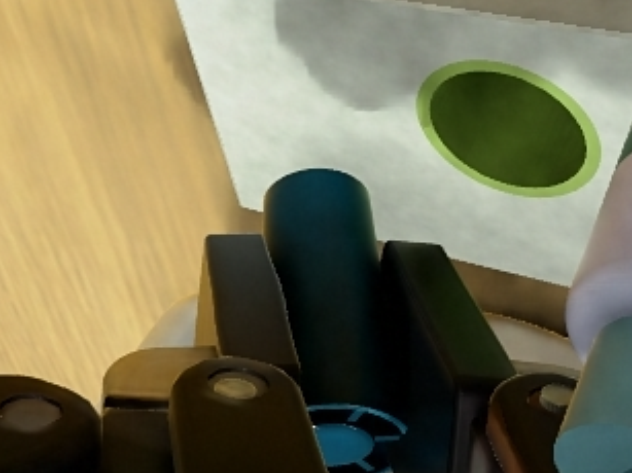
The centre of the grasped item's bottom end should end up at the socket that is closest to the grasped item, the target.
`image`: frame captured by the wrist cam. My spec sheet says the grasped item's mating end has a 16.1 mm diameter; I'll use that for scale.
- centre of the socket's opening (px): (505, 131)
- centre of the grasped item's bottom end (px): (316, 200)
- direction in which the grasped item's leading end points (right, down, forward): [0.03, -0.70, 0.72]

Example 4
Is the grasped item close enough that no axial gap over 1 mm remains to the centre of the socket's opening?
no
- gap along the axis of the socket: 17 mm
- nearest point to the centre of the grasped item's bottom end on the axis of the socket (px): (459, 227)
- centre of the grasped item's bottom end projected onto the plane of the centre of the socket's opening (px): (367, 110)
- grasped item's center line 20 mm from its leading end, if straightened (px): (248, 318)

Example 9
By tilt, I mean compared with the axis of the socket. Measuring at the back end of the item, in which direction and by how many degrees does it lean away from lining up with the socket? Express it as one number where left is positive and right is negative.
-26°

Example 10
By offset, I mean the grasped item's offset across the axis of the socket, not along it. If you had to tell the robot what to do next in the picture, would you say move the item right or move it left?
I'd say move it right.

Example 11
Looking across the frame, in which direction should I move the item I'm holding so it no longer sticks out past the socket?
To the right.

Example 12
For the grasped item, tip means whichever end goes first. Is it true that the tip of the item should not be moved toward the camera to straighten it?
No

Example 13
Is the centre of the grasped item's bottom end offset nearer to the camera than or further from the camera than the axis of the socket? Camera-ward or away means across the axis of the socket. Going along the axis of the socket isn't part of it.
further
